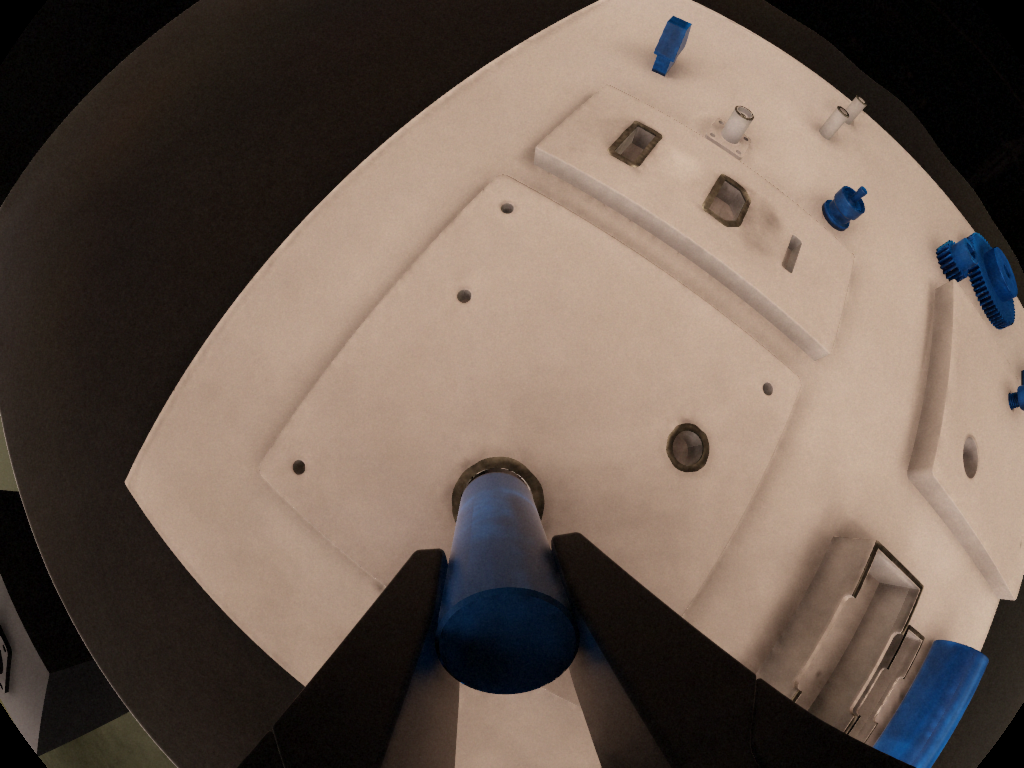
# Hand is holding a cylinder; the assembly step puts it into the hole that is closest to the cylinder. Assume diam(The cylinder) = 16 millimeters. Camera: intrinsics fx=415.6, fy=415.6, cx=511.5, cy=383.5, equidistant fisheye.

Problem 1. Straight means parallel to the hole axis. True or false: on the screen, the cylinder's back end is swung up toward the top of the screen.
False
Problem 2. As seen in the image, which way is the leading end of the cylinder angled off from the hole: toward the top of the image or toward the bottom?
top
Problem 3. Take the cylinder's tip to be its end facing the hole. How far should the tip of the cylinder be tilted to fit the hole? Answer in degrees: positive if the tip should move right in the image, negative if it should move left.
+1.8°
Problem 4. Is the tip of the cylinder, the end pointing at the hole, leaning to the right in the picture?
No
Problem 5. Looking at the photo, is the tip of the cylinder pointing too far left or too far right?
It's pointing too far left.
